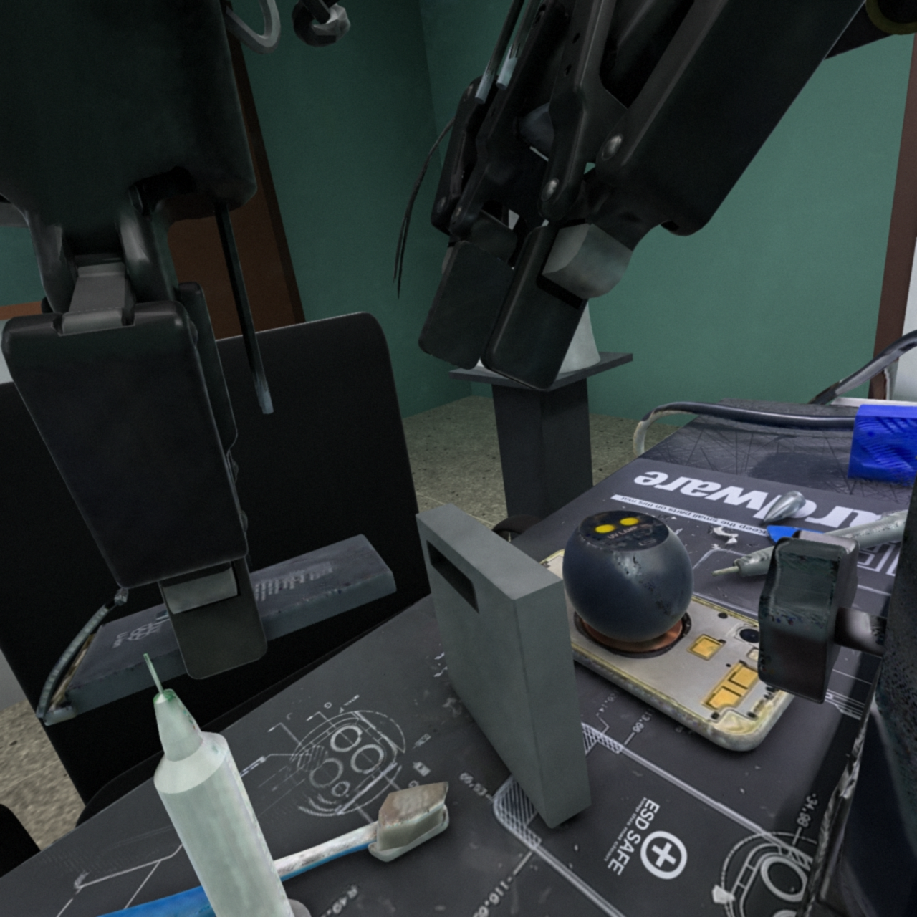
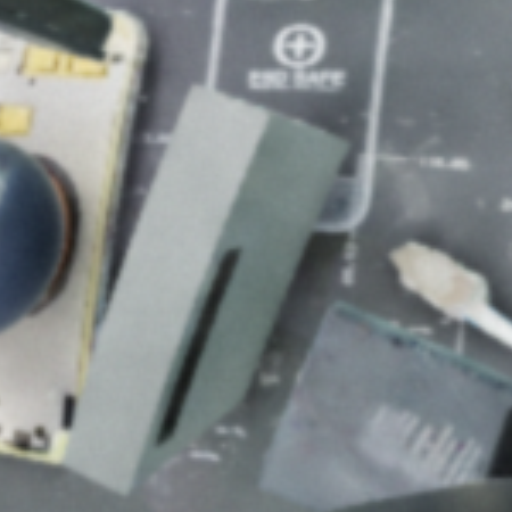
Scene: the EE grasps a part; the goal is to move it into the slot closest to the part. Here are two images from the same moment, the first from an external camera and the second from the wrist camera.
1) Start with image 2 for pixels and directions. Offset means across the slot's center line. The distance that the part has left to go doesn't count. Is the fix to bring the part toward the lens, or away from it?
Away from the lens, 19.2 mm.

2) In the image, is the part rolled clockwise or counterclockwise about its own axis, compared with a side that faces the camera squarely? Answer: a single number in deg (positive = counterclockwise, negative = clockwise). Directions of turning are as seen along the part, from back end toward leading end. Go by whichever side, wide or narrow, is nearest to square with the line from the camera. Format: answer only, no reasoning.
19

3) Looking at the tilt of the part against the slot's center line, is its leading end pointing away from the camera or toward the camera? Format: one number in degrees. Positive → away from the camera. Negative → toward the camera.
-1

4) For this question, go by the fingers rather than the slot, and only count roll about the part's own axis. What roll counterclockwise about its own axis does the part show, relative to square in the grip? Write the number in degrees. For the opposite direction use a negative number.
5

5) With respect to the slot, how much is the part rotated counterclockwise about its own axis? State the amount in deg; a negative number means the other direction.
2
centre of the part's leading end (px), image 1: (380, 558)
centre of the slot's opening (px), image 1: (449, 572)
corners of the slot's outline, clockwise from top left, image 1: (426, 540), (471, 582), (476, 611), (431, 564)
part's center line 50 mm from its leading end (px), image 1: (236, 610)
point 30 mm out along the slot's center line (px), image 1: (378, 599)
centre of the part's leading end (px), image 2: (290, 394)
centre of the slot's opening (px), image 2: (195, 349)
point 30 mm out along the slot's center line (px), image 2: (314, 402)
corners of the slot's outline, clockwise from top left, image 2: (222, 258), (239, 254), (174, 429), (155, 443)
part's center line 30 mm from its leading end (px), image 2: (426, 455)
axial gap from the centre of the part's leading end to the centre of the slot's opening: 26.9 mm
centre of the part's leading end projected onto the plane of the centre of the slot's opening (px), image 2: (174, 340)
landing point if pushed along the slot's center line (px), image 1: (447, 535)

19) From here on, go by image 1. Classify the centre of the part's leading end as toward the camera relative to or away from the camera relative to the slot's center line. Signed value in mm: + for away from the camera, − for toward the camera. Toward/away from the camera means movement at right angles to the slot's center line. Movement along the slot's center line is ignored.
-13.3

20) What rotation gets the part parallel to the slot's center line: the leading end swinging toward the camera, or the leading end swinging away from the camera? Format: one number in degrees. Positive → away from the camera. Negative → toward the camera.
0
